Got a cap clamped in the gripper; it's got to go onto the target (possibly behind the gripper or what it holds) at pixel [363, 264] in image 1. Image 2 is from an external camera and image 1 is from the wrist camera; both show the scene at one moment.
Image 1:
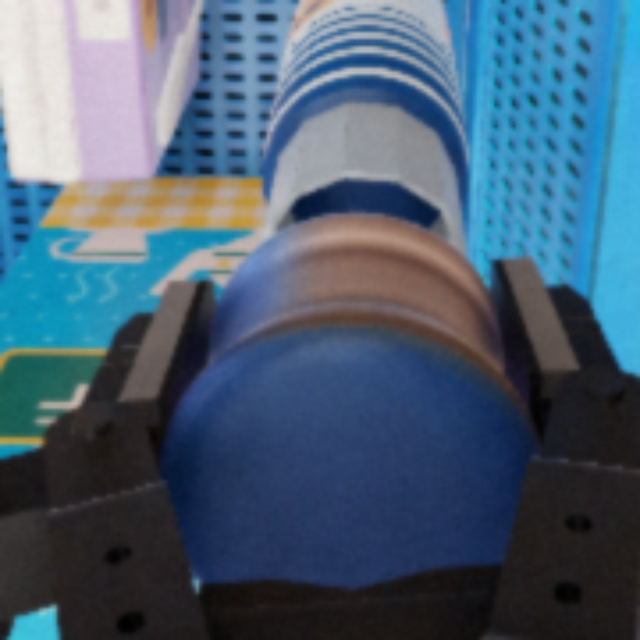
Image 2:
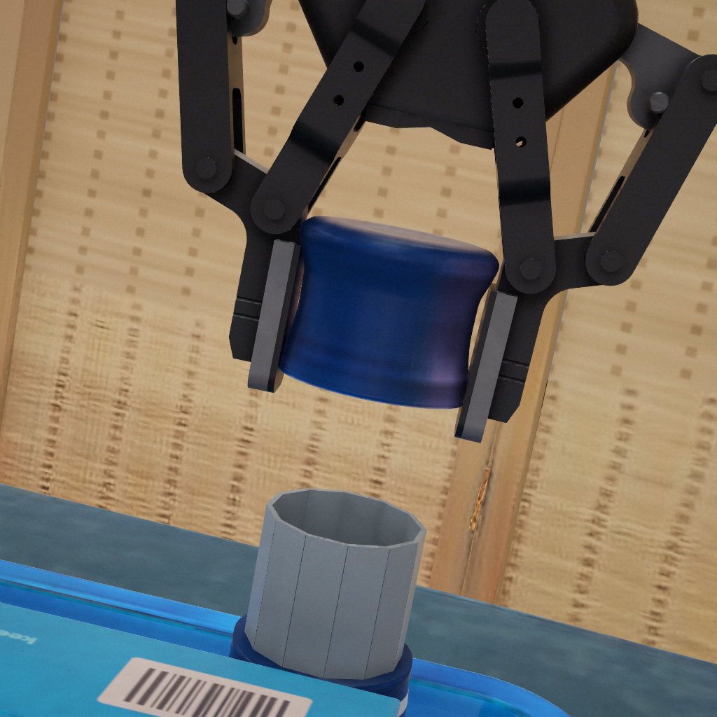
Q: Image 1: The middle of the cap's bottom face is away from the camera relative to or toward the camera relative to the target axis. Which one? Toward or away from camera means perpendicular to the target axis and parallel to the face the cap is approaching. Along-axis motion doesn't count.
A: toward

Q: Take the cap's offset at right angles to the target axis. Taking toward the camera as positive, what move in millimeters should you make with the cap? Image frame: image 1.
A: -5 mm

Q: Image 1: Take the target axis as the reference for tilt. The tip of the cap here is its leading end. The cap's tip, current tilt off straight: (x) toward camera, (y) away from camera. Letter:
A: y

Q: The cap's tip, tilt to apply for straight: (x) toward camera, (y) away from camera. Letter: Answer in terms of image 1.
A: x
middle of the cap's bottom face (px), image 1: x=356, y=346
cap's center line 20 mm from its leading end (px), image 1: x=353, y=419
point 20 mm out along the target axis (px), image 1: x=361, y=323
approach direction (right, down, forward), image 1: [0.01, -0.37, 0.93]
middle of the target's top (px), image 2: x=347, y=516
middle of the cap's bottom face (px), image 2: x=371, y=384
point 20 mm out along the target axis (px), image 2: x=361, y=441
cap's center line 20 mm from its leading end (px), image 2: x=387, y=305
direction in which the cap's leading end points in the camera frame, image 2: [-0.19, 0.97, 0.15]
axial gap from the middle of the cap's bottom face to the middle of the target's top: 34 mm
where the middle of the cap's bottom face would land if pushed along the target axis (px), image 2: x=348, y=510
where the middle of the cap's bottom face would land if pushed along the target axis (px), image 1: x=360, y=242

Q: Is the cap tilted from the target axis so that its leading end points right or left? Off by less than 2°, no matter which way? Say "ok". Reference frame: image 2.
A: ok
